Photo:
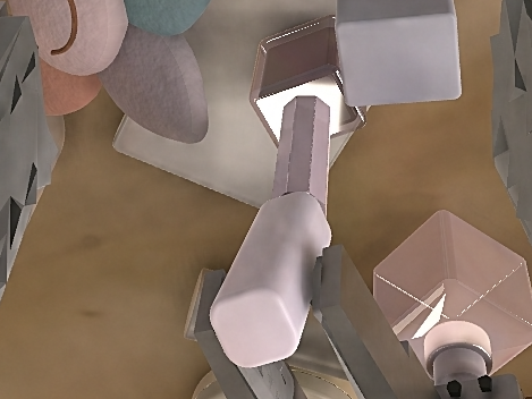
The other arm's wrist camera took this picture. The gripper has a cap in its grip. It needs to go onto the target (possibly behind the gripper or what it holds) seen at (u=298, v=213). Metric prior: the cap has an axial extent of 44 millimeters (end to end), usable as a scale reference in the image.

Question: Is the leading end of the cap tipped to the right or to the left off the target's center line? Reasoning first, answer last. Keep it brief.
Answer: Leading end at (294, 225)
30 mm back along its center line: (267, 292)
If it were straight, that would be at (285, 326)
The difference has a component of 20.3 px to the left
At about 4.74 px/mm, that's 20.3 / 4.74 = 4.3 mm
Its tail end leans asin(4.3 / 30) = 8° that way, so its leading end points to the right
Answer: Right

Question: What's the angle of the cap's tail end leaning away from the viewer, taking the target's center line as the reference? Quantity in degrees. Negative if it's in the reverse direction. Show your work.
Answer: Leading end at (294, 225)
30 mm back along its center line: (267, 292)
If it were straight, that would be at (285, 326)
The difference has a component of 26.4 px toward the viewer
At about 3.35 px/mm, that's 26.4 / 3.35 = 7.9 mm
Its tail end leans asin(7.9 / 30) = 15° that way, so its leading end points away from the viewer
Answer: -15
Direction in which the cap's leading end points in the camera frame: [0.18, -0.20, 0.96]
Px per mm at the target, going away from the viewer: 3.1
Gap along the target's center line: 4.1 mm
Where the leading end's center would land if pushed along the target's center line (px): (296, 213)
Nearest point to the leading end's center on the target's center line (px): (297, 225)
